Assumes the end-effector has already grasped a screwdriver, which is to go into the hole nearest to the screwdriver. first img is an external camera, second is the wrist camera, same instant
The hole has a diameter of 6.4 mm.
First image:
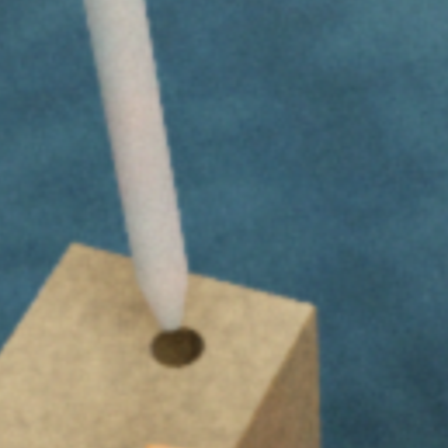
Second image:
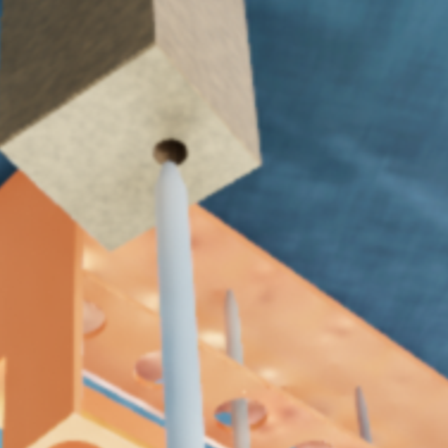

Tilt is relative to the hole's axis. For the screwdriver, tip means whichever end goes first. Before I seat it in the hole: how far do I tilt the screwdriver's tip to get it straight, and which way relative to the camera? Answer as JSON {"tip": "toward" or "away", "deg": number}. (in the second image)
{"tip": "toward", "deg": 6}
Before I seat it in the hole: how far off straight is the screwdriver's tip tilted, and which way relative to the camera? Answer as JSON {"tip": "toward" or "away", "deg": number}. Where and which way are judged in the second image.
{"tip": "away", "deg": 6}
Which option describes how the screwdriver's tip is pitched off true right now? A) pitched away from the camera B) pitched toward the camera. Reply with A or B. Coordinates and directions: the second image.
A
